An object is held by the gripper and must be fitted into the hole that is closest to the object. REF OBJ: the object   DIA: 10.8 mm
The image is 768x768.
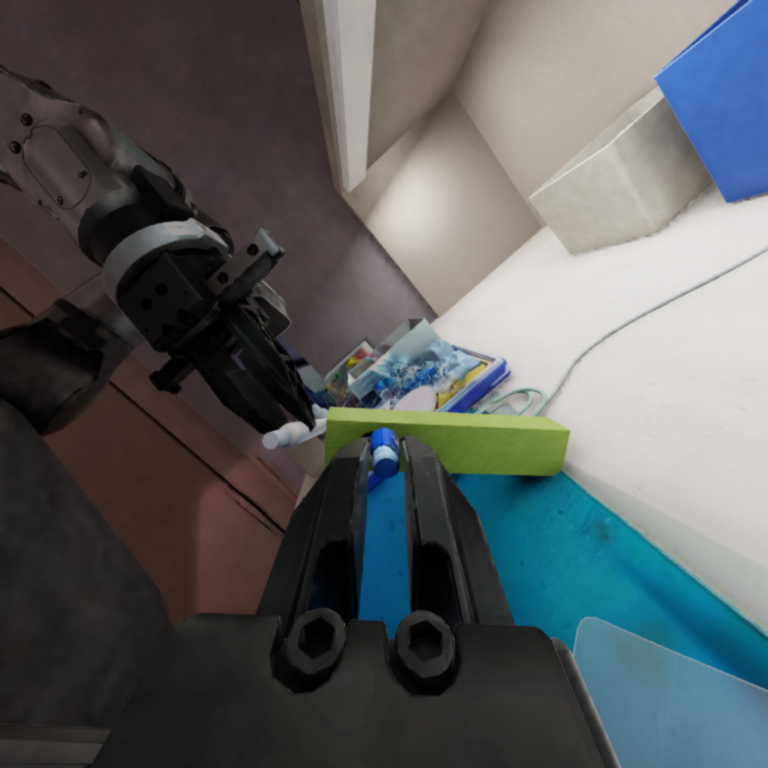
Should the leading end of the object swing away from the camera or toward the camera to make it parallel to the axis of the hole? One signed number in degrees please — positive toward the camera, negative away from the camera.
-4.1
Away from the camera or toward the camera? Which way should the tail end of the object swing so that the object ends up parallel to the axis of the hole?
toward
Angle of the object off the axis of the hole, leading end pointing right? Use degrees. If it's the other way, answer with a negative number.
3.6
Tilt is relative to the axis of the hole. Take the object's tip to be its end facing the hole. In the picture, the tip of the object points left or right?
right
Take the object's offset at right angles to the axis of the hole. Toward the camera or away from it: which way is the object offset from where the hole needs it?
Toward
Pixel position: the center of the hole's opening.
(373, 446)
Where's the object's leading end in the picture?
(383, 440)
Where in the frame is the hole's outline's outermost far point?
(375, 460)
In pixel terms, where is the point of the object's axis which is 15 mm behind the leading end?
(385, 461)
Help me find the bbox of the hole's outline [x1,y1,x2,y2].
[357, 431, 388, 460]
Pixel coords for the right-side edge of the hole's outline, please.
(388, 443)
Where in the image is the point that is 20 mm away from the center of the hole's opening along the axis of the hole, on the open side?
(376, 470)
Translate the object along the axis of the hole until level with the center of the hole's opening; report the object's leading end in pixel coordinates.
(382, 435)
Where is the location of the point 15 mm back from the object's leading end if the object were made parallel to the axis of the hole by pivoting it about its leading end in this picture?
(387, 457)
